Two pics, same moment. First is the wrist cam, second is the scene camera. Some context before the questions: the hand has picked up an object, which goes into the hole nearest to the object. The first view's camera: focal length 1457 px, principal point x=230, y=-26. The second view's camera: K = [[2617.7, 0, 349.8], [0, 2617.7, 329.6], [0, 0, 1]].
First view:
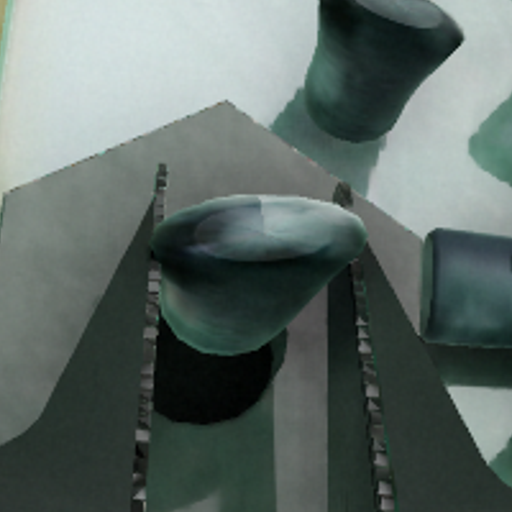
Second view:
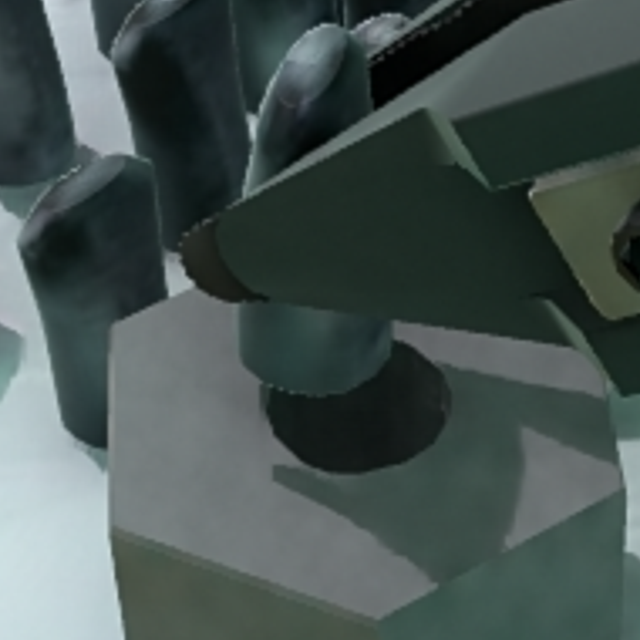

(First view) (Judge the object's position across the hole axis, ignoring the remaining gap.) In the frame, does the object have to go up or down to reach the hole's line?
It has to go down in the frame.
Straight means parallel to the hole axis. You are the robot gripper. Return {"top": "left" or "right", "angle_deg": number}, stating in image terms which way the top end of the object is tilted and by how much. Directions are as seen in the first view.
{"top": "right", "angle_deg": 2.8}
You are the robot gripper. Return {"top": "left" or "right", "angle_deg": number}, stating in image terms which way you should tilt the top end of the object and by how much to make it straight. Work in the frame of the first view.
{"top": "left", "angle_deg": 2.8}
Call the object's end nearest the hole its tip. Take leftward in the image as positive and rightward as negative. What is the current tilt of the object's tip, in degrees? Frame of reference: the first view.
2.8°
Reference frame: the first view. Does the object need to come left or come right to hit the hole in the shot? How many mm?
Left, 1.8 mm
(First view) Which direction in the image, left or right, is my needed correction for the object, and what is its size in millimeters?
Left, 1.8 mm
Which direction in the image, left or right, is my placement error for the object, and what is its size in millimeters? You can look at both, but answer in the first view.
Right, 1.8 mm
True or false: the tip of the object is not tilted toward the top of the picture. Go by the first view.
False
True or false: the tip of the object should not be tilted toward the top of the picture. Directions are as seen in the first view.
True
